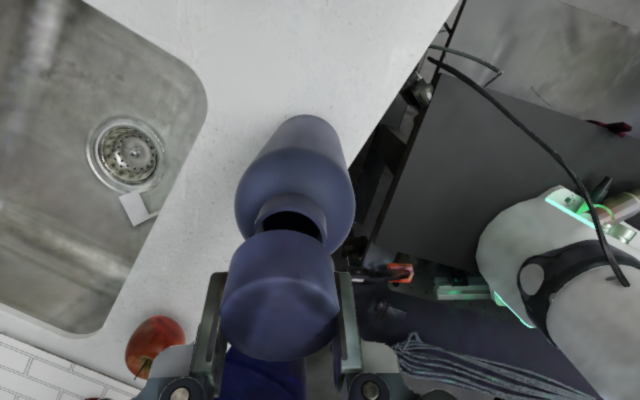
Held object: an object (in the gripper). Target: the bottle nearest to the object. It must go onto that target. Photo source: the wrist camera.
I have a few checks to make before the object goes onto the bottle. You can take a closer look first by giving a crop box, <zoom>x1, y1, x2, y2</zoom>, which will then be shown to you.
<zoom>160, 130, 380, 350</zoom>
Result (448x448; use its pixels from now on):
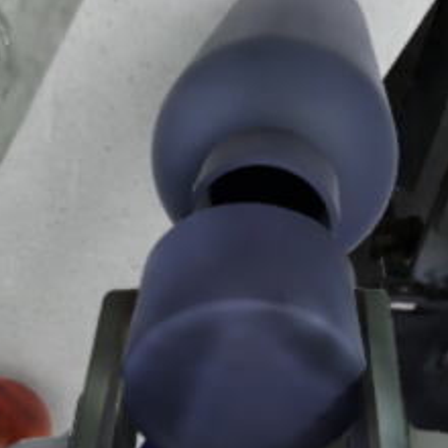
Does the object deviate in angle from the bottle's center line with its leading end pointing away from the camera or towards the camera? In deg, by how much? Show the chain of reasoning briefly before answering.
Leading end at [249, 286]
20 mm back along its center line: [245, 363]
If it were straight, that would be at [238, 345]
The difference has a component of 17.3 px away from the camera
At about 4.76 px/mm, that's 17.3 / 4.76 = 3.6 mm
Its rear end leans asin(3.6 / 20) = 10° that way, so its leading end points towards the camera
So: 10° towards
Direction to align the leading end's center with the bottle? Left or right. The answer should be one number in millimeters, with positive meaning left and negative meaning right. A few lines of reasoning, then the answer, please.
Leading end at [249, 286], bottle at [261, 229]
Gap along the axis ≈ 24.9 mm
Pushed straight on, it lands at [260, 230]
Its miss has a component of 1.2 px left
Scale that way ≈ 4.3 px/mm
Offset = 1.2 / 4.3 = 0.3 mm
So: -0.3
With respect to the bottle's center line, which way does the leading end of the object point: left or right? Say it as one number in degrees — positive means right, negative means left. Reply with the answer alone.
-6
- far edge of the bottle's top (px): [248, 296]
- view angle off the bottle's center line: 27°
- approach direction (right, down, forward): [0.00, -0.34, 0.94]
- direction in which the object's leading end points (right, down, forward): [-0.06, -0.52, 0.85]
